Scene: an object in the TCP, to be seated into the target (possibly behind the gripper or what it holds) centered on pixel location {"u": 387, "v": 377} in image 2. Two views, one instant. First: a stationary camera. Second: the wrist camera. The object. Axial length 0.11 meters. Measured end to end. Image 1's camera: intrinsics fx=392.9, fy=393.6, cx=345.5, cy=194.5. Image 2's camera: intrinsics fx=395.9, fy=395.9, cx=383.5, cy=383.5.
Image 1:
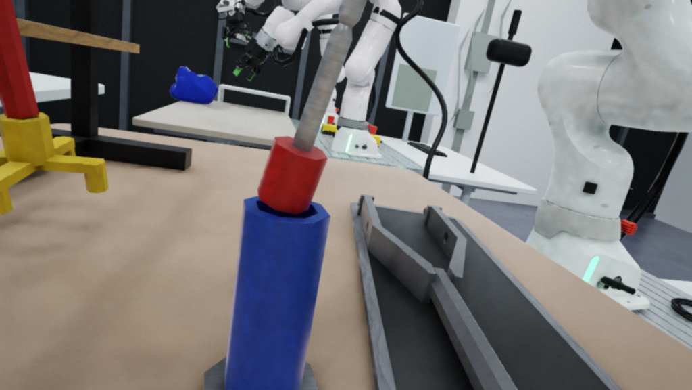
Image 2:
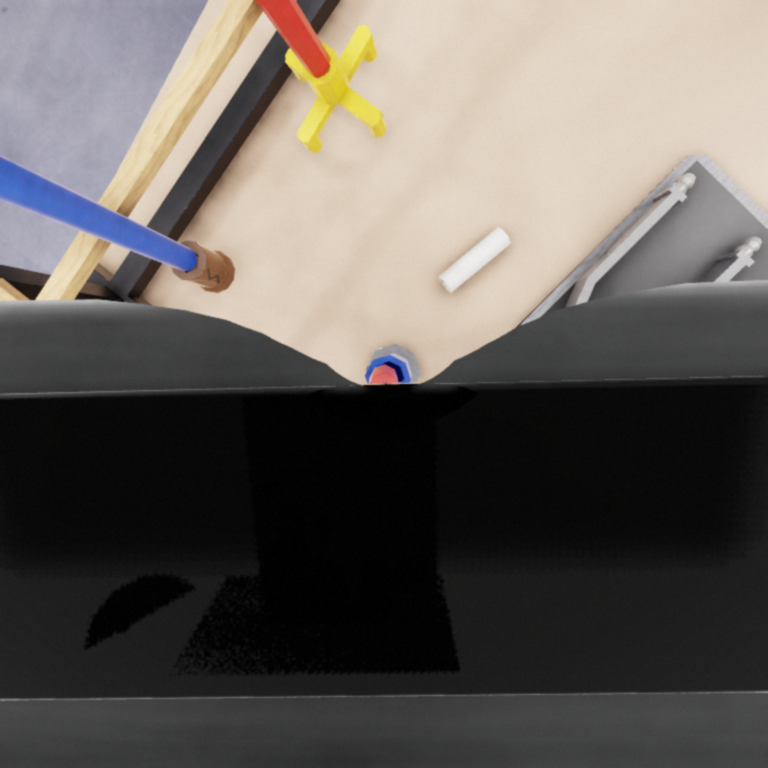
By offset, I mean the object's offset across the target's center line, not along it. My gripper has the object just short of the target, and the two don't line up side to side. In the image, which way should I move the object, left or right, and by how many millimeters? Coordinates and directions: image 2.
Right, 2.6 mm

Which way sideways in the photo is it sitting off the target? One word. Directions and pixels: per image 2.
left

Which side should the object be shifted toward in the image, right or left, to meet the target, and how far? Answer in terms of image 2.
Right, 2.6 mm

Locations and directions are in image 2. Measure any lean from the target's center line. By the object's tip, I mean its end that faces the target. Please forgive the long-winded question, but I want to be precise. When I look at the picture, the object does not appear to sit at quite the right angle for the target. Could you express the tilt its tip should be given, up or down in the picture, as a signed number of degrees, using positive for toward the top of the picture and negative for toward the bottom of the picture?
-12°

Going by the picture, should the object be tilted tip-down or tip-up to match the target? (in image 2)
tip-down

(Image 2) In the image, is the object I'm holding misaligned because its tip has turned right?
No
